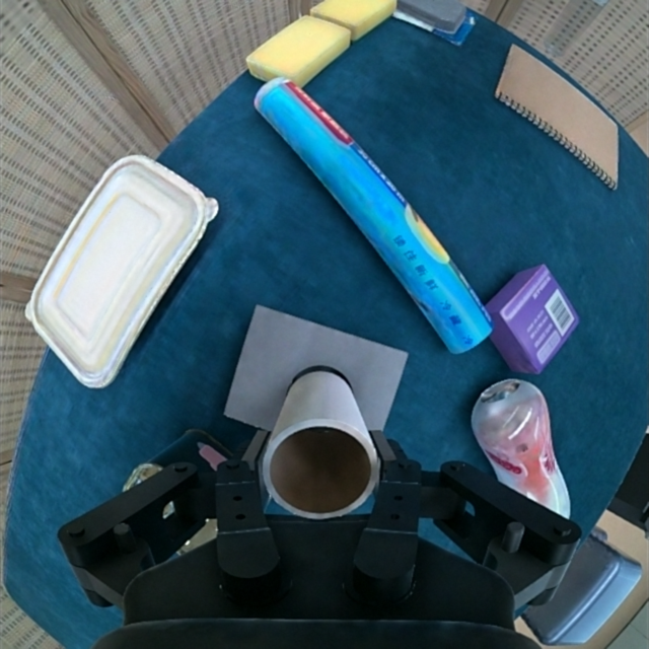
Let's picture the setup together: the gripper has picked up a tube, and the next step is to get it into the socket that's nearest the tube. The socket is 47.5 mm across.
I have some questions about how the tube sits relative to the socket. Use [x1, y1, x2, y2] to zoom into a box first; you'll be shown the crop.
[240, 340, 400, 500]
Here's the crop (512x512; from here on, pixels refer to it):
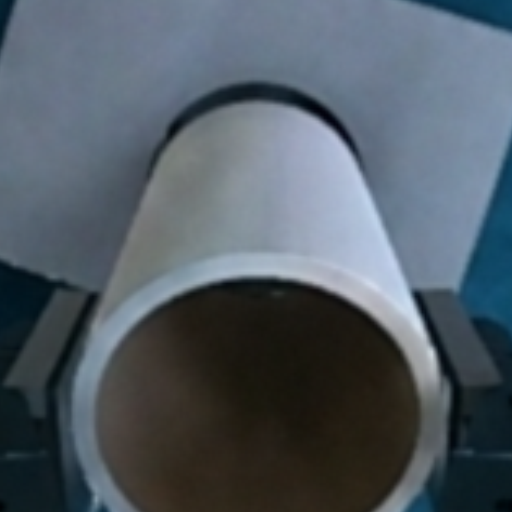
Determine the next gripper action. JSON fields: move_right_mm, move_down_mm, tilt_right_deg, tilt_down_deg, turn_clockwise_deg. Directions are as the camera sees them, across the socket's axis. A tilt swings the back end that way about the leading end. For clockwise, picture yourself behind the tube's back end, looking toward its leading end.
{"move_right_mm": -0.1, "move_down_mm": -3.1, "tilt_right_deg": 0, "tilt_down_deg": -4, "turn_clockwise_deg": 0}
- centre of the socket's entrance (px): [255, 190]
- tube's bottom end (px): [256, 209]
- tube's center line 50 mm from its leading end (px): [256, 293]
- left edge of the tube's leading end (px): [146, 208]
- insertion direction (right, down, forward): [-0.01, 0.05, 1.00]
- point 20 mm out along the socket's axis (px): [255, 209]
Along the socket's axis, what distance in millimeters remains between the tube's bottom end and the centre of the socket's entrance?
Hard to tell from nearly end-on: roughly 0 to 24 mm. A side view would settle it.
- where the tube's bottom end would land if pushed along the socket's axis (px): [256, 204]
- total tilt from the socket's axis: 4°
